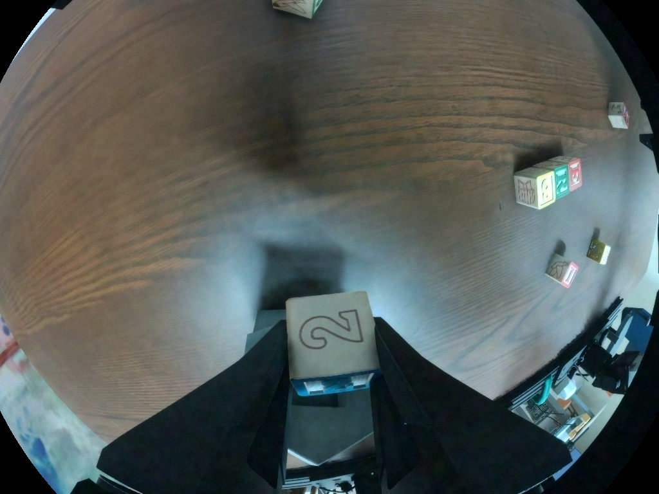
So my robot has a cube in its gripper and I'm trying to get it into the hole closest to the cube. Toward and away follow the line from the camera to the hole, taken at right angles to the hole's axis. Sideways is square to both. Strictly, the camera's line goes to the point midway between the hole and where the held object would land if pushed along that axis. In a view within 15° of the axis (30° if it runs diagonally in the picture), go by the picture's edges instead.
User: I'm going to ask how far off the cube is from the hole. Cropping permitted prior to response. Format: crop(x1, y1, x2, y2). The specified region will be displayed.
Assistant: crop(270, 280, 410, 420)
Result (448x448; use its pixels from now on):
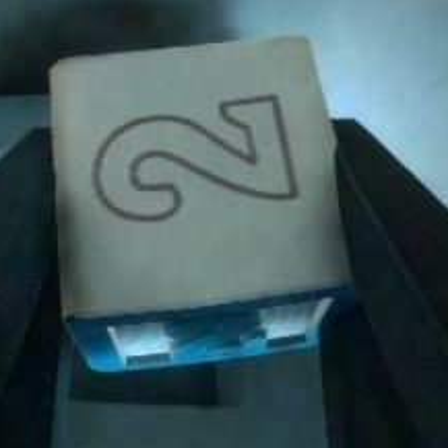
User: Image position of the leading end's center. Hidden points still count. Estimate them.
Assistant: (196, 255)
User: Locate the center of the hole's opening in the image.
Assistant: (152, 320)
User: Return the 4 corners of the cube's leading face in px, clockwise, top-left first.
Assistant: (79, 168), (285, 145), (326, 344), (95, 373)
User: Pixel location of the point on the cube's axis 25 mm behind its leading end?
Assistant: (198, 183)
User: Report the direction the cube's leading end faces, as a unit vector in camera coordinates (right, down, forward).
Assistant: [0.00, 0.69, 0.72]
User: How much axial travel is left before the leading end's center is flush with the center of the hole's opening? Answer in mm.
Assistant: 36.4 mm
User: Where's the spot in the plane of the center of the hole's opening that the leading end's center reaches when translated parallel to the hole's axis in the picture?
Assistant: (147, 332)
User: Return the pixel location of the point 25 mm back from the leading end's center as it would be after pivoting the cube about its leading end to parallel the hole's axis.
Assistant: (249, 169)
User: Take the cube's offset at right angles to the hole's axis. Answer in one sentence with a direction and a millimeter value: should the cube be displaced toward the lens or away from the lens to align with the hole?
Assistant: It should be displaced 2.5 mm away from the lens.
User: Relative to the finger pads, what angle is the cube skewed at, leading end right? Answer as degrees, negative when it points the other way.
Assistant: -1
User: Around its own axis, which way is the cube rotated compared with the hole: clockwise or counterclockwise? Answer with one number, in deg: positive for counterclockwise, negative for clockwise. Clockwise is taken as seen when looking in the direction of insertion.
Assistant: 6
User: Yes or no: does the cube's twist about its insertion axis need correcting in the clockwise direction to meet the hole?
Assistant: Yes
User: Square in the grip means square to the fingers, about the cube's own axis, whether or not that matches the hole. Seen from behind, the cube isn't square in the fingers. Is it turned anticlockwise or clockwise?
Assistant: anticlockwise
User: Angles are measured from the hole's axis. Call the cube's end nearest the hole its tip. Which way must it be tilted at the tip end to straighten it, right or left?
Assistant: left
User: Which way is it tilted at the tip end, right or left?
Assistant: right
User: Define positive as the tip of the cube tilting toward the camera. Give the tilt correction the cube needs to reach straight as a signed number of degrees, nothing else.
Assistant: 10
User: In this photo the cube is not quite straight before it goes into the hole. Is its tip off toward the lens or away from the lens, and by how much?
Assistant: Away from the lens, 10°
